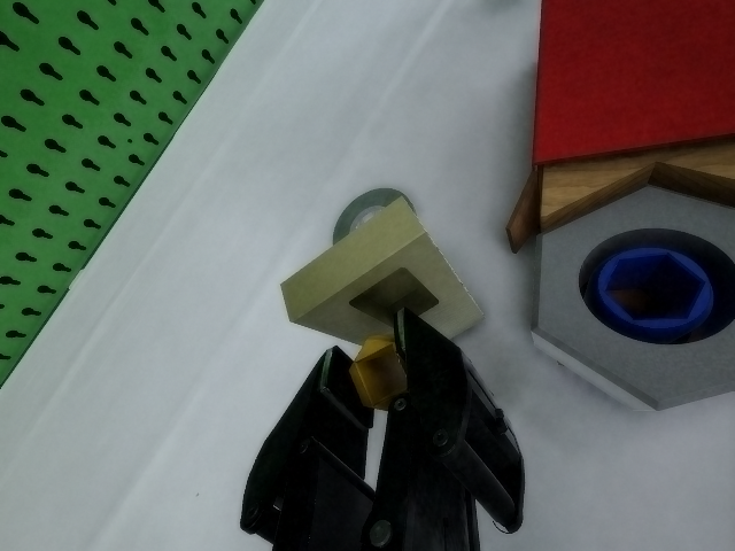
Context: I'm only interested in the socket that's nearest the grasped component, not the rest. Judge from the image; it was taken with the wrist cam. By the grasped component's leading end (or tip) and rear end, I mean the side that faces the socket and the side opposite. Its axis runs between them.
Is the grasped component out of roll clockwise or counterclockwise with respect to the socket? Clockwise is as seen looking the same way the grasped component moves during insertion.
counterclockwise
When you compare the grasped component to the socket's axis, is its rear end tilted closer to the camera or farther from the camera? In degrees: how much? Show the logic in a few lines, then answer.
If it were straight, the grasped component would be seen about 69° from end-on
It's seen about 83° from end-on
Its rear end leans 83 - 69 = 14° farther from the camera, so its leading end points closer to the camera
Answer: farther, 14 deg
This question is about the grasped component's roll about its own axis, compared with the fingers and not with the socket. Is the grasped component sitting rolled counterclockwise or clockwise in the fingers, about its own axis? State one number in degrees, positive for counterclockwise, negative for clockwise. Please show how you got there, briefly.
Across its leading end, its midline runs from (382, 337) to (393, 331)
Square in the fingers, that would run from (382, 337) to (393, 331)
So it's rolled about 0°
Answer: 0
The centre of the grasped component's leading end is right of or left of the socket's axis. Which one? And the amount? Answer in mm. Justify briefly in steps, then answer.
Leading end at (387, 334), socket at (399, 302)
Gap along the axis ≈ 10.0 mm
Pushed straight in, it lands at (379, 315)
Its miss has a component of 23.4 px left
Scale that way ≈ 2.18 px/mm
Offset = 23.4 / 2.18 = 10.7 mm
Answer: left, 10.7 mm
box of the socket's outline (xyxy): [346, 265, 440, 329]
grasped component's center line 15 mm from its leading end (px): (402, 366)
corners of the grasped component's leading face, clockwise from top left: (359, 340), (371, 333), (408, 329), (399, 334)
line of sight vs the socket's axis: 64 deg
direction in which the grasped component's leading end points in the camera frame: [-0.41, -0.86, 0.31]
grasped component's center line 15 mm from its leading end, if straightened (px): (401, 365)
